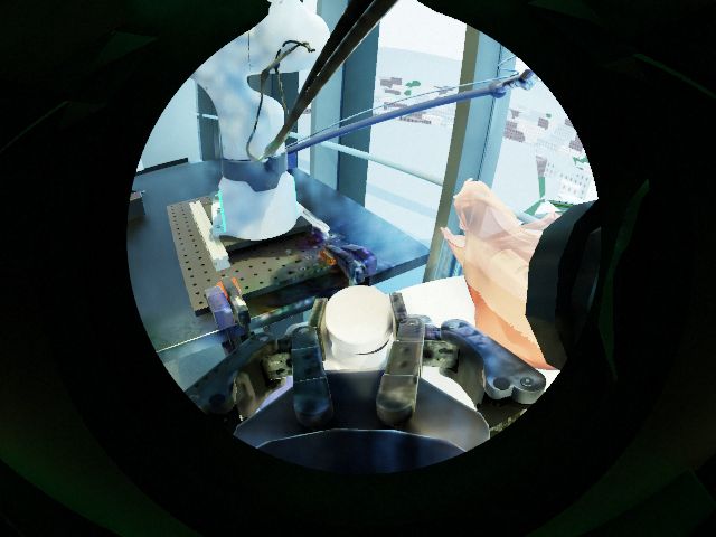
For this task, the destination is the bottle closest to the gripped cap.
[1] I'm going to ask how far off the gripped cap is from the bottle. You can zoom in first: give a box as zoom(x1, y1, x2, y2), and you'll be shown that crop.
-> zoom(310, 260, 440, 390)
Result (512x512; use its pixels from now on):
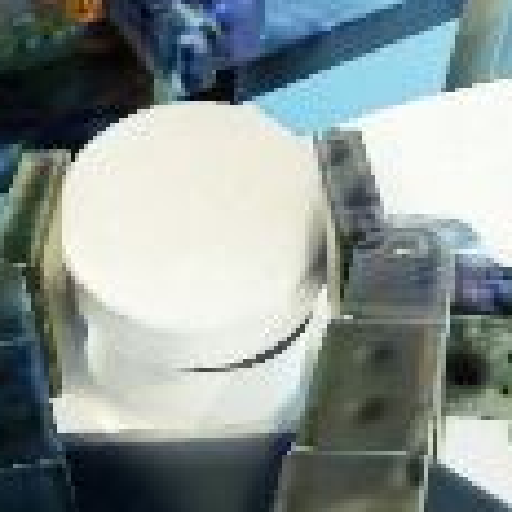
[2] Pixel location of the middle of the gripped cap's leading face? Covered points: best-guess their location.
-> (196, 251)
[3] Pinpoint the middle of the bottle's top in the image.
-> (203, 286)
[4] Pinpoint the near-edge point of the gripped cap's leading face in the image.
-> (185, 370)
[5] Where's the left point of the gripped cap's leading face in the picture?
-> (66, 243)
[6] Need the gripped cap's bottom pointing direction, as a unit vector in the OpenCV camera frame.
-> [0.06, 0.66, 0.75]
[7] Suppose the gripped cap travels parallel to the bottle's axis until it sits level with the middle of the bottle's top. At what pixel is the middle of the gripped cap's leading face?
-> (192, 285)
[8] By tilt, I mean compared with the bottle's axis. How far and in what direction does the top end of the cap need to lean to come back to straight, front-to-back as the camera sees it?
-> 14.6° away from the camera
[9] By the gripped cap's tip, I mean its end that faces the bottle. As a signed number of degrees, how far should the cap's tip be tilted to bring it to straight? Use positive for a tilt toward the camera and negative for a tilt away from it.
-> +14.6°
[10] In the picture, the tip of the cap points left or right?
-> right
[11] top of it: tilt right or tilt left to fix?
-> right
